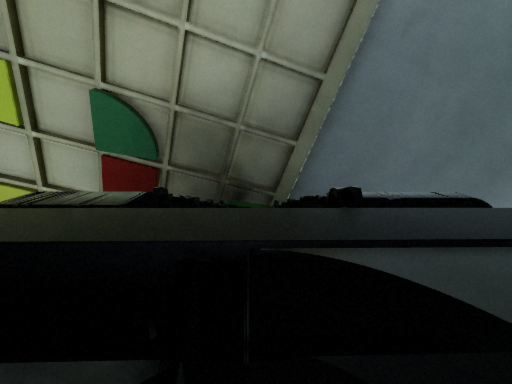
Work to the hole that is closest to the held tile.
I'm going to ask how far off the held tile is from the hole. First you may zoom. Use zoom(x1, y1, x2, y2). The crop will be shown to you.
zoom(180, 150, 330, 300)
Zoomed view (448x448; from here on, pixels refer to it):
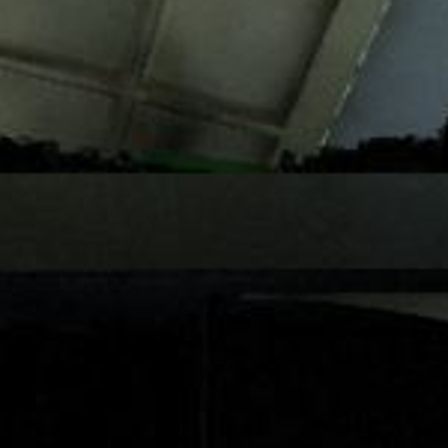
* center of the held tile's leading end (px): [207, 220]
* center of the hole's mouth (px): [188, 181]
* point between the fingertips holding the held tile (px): [209, 208]
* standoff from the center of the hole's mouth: 13.1 mm
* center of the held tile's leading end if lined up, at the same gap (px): [186, 225]
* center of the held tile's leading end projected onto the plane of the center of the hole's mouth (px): [206, 176]
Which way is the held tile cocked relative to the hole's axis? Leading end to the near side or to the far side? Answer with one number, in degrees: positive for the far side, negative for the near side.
0.6
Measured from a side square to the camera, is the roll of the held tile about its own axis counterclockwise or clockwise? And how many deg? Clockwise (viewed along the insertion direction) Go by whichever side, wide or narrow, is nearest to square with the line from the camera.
clockwise, 10.2°
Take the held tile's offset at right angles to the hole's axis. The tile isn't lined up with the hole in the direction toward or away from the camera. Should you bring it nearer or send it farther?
Farther
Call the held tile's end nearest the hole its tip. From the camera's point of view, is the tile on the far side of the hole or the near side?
The near side
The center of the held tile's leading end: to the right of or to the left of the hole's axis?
right
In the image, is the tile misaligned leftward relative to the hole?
No
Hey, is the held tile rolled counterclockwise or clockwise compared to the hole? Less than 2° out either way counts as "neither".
counterclockwise
